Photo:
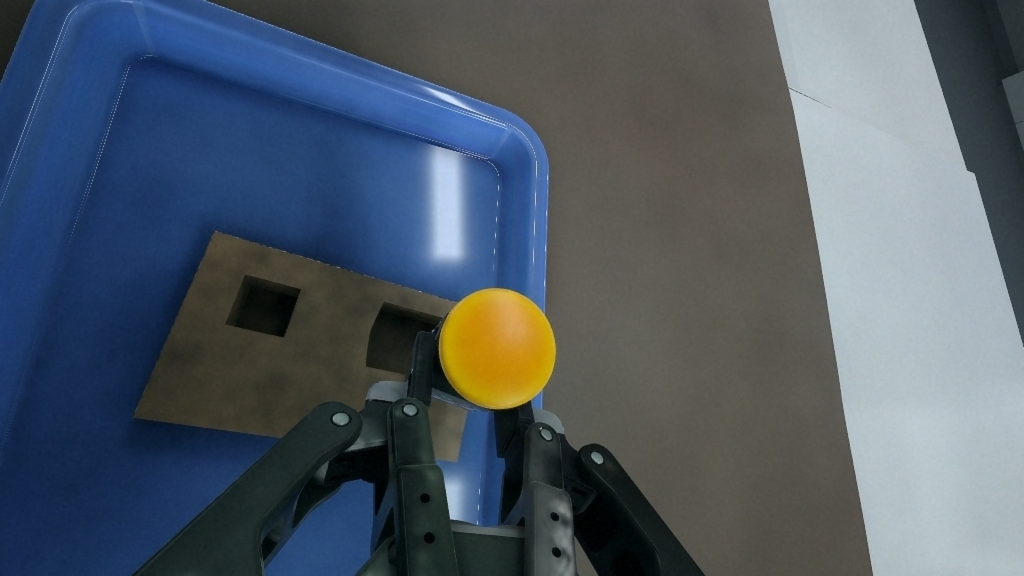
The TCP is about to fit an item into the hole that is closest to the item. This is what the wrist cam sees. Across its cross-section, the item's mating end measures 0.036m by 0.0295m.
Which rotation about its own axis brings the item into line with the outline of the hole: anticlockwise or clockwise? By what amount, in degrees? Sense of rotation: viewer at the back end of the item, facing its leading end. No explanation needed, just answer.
Anticlockwise, 10°

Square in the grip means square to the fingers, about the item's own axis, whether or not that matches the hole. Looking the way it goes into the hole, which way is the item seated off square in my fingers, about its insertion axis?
Clockwise

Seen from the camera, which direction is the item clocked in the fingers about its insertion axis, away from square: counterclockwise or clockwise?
clockwise

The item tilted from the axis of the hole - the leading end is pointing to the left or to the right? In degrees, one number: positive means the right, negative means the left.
6

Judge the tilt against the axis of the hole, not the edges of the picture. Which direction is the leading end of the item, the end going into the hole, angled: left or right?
right

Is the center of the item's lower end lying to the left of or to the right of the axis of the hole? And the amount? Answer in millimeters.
Right, 15 mm

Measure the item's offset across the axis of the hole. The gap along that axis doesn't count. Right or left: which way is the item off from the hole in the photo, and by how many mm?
Right, 15 mm

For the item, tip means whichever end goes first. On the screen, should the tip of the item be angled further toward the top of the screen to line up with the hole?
Yes

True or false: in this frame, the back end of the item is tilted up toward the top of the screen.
True

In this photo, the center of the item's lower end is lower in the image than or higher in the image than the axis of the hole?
Lower

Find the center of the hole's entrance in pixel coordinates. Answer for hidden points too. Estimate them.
(409, 341)

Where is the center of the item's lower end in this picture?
(451, 371)

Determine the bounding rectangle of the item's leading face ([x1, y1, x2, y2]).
[405, 330, 493, 413]

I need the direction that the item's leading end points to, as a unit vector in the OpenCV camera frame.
[-0.33, 0.29, 0.90]

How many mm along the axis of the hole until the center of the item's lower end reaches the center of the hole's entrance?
Hard to tell when looking along the axis: about 9 to 32 mm. A side view would help.

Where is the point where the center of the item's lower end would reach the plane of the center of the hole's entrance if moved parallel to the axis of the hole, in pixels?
(435, 372)

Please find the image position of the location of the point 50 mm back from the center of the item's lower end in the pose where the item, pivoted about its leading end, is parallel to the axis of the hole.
(493, 368)
